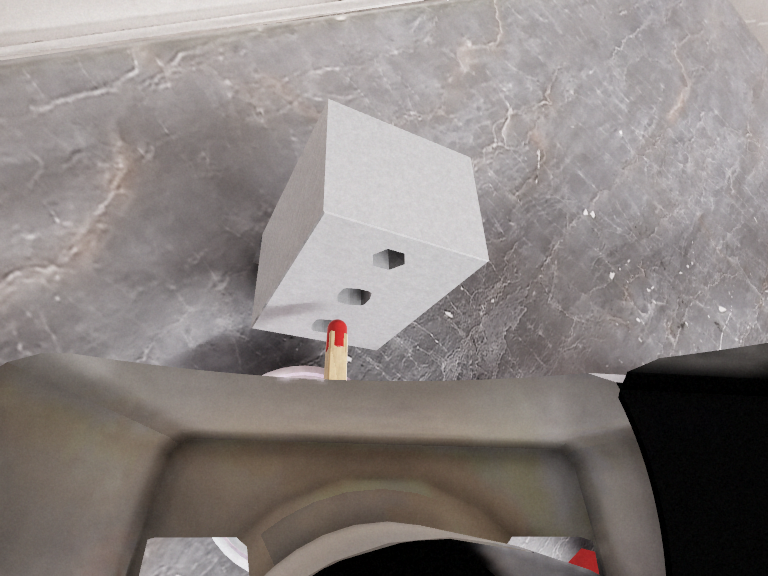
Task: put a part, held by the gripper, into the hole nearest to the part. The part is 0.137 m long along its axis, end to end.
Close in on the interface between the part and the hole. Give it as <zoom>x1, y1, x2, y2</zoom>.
<zoom>250, 250, 390, 390</zoom>
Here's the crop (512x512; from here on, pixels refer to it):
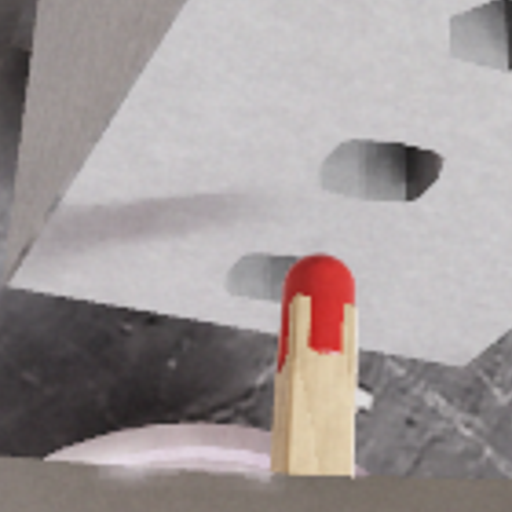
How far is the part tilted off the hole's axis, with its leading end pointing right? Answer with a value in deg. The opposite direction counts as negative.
+0.8
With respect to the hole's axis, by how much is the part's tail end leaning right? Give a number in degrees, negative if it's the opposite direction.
-0.8
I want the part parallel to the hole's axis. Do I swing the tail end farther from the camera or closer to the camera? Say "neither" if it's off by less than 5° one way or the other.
farther
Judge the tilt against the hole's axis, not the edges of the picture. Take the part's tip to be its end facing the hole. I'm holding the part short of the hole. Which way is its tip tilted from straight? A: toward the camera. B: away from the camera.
B
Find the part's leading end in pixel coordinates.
(320, 262)
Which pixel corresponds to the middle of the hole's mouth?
(379, 171)
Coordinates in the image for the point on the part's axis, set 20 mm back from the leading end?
(313, 428)
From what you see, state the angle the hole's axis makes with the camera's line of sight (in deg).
60.3°
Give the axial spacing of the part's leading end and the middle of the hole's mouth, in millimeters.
10.6 mm
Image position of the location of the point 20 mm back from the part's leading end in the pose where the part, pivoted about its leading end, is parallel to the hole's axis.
(316, 453)
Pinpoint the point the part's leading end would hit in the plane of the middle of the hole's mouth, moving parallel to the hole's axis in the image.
(322, 169)
